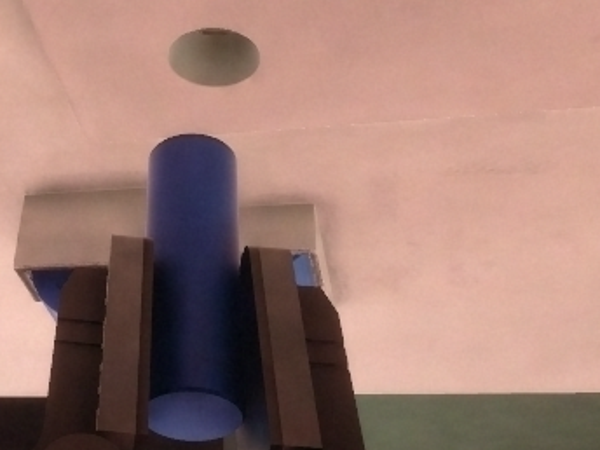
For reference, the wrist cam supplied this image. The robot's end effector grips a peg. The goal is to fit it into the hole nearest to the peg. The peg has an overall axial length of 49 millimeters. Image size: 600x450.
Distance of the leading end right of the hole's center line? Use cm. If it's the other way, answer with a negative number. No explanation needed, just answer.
-0.31
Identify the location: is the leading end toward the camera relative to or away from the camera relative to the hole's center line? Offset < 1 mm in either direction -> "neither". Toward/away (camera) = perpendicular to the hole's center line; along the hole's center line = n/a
away
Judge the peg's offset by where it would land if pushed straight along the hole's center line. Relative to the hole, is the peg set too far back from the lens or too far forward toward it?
Too far back from the lens, 7.5 mm.
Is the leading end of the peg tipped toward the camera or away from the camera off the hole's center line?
away
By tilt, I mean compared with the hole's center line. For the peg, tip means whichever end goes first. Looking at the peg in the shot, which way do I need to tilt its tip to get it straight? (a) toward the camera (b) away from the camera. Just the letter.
a
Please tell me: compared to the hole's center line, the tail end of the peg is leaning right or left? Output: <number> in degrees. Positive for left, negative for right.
-2
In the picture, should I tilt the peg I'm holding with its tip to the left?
No
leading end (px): (192, 160)
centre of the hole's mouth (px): (213, 58)
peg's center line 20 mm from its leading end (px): (192, 252)
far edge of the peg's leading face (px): (191, 188)
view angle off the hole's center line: 50 degrees
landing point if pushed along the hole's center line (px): (196, 83)
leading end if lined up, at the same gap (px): (211, 137)
